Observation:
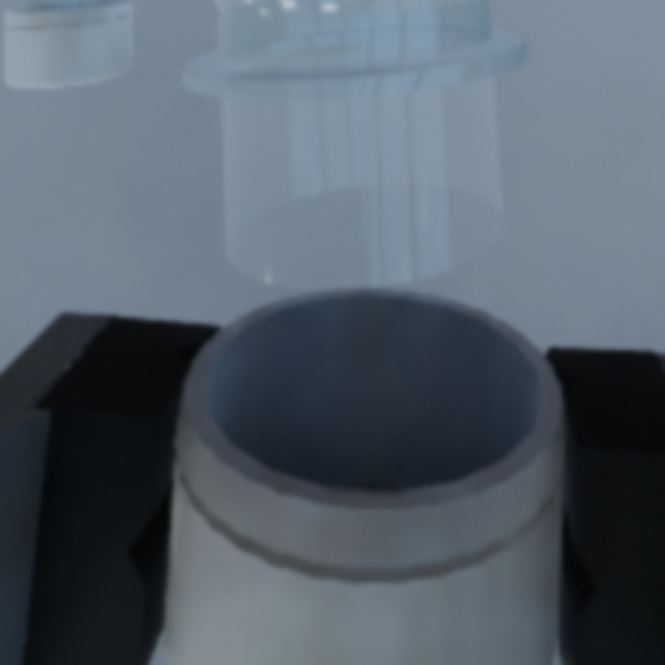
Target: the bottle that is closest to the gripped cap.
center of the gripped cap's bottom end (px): x=375, y=373
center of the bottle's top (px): x=359, y=69
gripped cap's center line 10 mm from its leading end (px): x=367, y=508
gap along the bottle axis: 23 mm
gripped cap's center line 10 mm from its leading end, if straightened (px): x=382, y=509
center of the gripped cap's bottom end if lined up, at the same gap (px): x=372, y=327
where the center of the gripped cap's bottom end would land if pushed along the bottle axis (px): x=360, y=83
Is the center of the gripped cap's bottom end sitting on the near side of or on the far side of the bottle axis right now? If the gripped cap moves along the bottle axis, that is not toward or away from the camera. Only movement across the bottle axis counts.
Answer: near side
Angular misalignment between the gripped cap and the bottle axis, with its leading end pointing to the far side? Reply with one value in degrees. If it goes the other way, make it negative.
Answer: -1
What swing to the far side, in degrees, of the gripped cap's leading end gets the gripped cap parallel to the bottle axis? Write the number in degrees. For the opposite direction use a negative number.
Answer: 1
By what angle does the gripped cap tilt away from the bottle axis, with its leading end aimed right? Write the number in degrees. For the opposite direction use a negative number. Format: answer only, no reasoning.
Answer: 7
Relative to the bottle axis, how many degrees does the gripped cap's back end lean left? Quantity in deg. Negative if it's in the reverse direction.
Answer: 7
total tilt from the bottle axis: 7°
